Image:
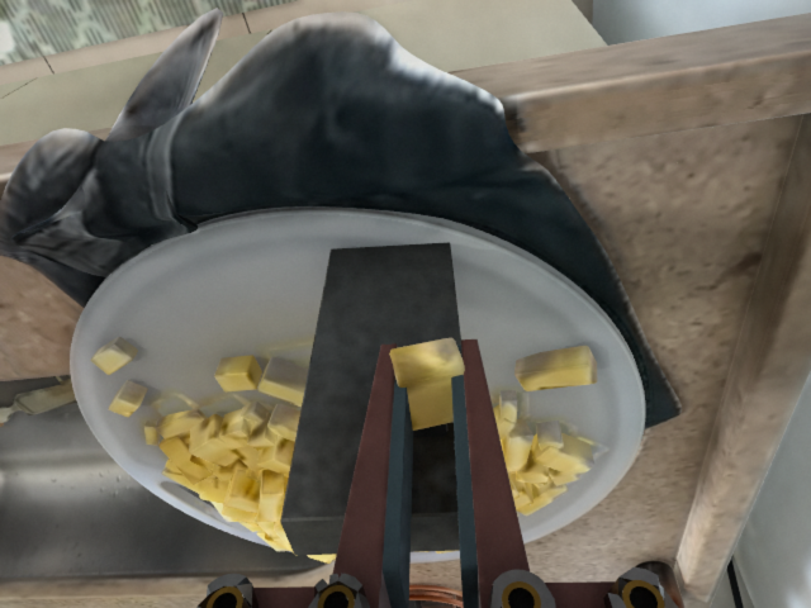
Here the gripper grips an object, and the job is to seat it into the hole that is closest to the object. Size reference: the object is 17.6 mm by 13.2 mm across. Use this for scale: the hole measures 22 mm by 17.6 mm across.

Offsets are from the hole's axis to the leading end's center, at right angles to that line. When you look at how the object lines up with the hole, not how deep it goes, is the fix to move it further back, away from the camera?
Yes

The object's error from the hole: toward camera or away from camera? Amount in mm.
Toward camera, 5 mm.
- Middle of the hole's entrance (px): (408, 412)
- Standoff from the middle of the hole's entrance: 7 mm
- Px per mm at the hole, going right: 3.4
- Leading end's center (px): (429, 408)
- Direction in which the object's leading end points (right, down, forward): [0.06, 0.76, 0.65]
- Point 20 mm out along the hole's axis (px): (404, 365)

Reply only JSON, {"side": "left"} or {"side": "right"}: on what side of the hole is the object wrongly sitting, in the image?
{"side": "right"}
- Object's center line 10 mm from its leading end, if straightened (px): (428, 384)

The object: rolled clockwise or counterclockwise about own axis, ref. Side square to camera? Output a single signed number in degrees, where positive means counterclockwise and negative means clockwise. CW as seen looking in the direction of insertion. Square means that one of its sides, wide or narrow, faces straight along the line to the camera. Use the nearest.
12

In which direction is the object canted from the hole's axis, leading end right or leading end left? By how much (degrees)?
0°
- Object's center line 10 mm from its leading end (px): (428, 384)
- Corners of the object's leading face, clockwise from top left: (393, 396), (454, 384), (467, 420), (403, 434)
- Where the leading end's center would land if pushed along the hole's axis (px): (430, 424)

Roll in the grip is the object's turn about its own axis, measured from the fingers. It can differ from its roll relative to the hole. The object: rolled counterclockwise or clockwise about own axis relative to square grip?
Counterclockwise

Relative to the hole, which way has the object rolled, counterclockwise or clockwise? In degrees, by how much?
12° counterclockwise

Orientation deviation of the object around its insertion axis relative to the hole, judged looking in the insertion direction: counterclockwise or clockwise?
counterclockwise
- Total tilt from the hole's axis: 0°
